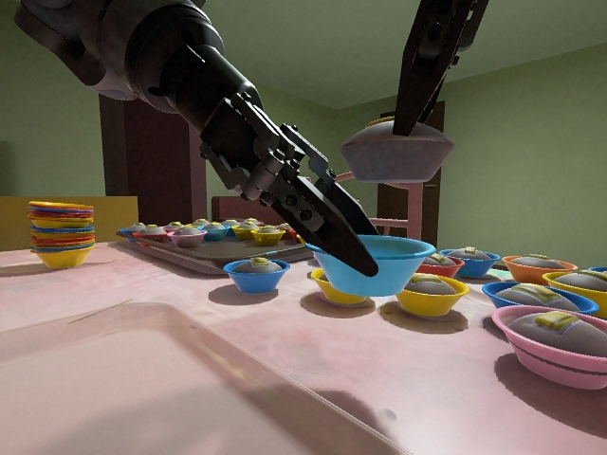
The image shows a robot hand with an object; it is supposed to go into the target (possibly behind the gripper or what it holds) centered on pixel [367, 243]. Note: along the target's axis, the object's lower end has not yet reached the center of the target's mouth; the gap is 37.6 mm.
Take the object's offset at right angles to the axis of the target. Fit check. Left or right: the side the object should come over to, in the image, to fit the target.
Left
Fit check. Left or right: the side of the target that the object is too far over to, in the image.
Right
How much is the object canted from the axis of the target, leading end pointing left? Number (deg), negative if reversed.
0
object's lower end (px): (392, 181)
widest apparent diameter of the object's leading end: 75 px
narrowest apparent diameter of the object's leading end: 4 px
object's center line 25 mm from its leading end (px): (394, 138)
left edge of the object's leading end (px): (356, 181)
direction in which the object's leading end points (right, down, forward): [-0.01, 0.99, 0.11]
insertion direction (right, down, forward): [-0.01, 0.99, 0.11]
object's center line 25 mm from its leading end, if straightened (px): (394, 138)
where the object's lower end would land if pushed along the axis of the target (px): (389, 244)
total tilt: 0 degrees
